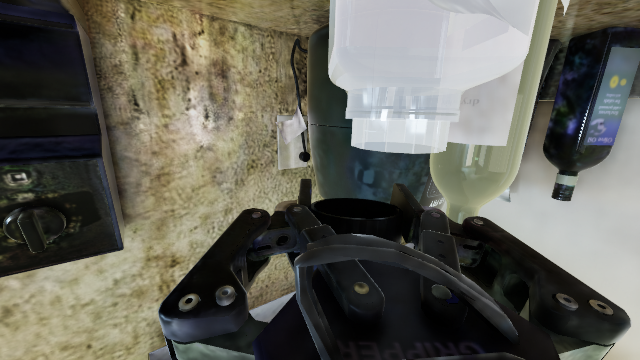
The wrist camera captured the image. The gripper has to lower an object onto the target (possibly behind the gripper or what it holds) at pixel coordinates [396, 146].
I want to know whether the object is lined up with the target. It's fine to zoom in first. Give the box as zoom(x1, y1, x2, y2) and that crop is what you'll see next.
zoom(210, 20, 520, 330)
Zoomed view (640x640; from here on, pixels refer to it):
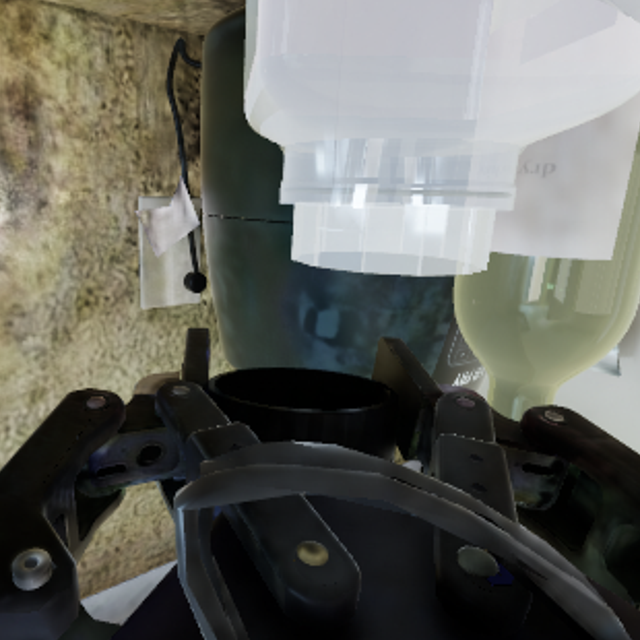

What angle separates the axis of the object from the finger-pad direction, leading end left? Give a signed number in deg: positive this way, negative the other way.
0

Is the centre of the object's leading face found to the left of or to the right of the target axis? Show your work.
Leading end at (300, 385), target at (384, 261)
Gap along the axis ≈ 37.5 mm
Pushed straight on, it lands at (308, 257)
Its miss has a component of 75.4 px left
Scale that way ≈ 3.8 px/mm
Offset = 75.4 / 3.8 = 19.8 mm
=> Left

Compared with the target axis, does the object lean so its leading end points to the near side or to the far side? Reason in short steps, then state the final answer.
Leading end at (300, 385)
10 mm back along its center line: (298, 418)
If it were straight, that would be at (298, 417)
The difference has a component of 1.8 px to the near side
At about 1.4 px/mm, that's 1.8 / 1.4 = 1.3 mm
Its back end leans asin(1.3 / 10) = 7° that way, so its leading end points to the far side
=> Far side

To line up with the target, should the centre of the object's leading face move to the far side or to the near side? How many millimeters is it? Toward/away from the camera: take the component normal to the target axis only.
Hard to tell from this view: probably between 4.0 mm to the near side and 13.0 mm to the far side. I'd look again from closer, or from another side.
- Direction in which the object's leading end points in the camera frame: [0.03, -0.99, -0.13]
